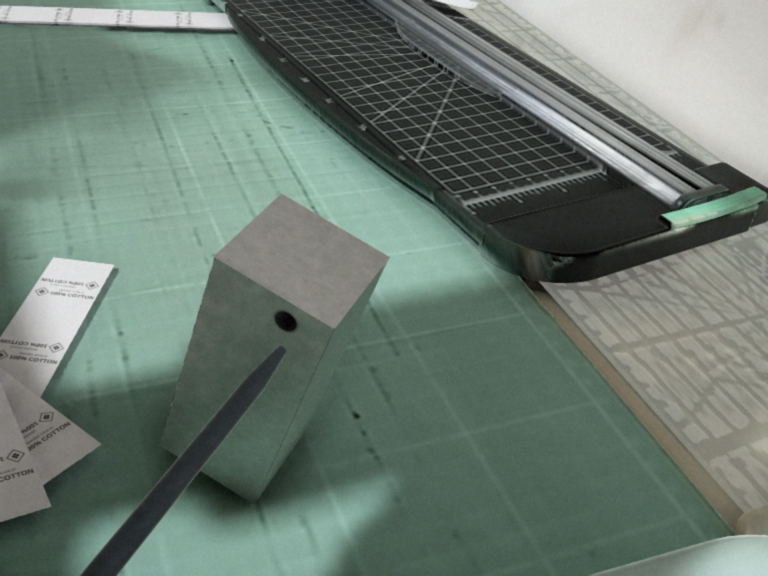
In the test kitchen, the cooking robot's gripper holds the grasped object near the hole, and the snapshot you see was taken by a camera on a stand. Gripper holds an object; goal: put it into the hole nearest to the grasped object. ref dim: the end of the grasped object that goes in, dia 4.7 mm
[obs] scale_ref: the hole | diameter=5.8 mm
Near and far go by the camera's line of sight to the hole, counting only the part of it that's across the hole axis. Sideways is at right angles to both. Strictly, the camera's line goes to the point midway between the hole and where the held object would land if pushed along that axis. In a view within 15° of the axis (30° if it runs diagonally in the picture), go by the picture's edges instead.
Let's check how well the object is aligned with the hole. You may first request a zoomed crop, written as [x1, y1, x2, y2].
[190, 250, 380, 440]
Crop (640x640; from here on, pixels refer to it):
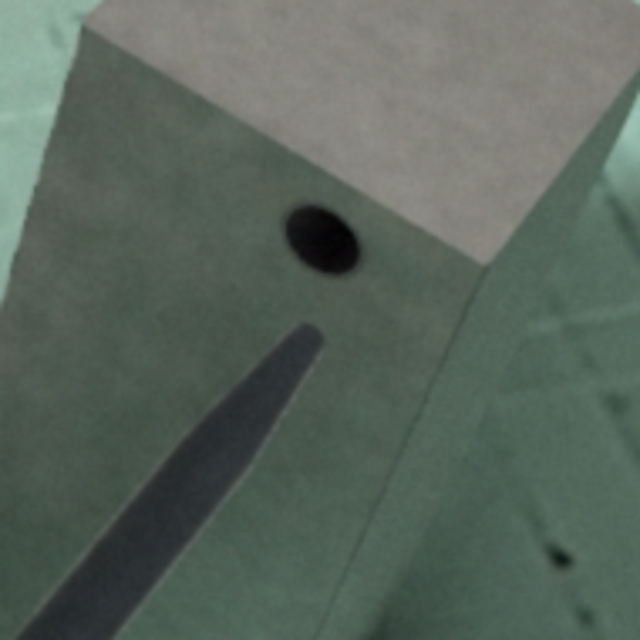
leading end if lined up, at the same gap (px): (232, 346)
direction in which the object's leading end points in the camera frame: [0.39, -0.53, 0.75]
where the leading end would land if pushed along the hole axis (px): (396, 231)
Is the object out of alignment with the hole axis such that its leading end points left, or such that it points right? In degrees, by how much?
0°
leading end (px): (308, 338)
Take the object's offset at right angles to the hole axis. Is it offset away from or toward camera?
Toward
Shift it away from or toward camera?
Away
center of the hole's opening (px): (322, 240)
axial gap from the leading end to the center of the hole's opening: 12.6 mm
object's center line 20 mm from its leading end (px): (150, 533)
